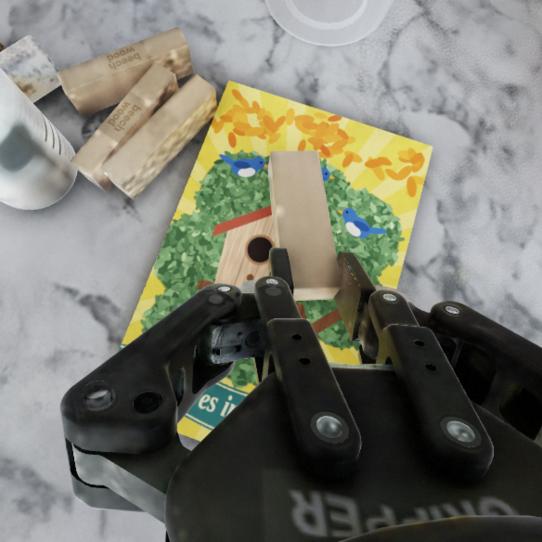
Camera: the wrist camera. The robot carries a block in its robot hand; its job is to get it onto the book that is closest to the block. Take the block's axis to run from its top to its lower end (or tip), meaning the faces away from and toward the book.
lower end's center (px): (297, 229)
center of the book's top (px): (280, 263)
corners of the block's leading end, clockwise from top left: (267, 169), (312, 169), (333, 300), (279, 302)
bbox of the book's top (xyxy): [95, 79, 434, 494]
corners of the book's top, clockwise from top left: (228, 79), (434, 146), (344, 494), (95, 404)
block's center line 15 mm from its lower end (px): (303, 213)
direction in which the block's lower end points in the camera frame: [-0.07, 0.46, 0.89]
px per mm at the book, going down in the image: 1.8
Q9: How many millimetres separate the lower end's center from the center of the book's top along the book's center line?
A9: Hard to tell from nearly end-on: probably 14 to 36 mm. A look from the side would settle it.
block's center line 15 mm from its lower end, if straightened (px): (302, 220)
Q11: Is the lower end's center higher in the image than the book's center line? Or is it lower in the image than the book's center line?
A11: higher
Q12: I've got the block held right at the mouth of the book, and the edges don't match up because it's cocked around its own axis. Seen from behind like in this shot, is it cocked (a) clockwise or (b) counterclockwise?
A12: b
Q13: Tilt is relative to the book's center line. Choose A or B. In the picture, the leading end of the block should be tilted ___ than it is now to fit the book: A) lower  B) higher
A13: B
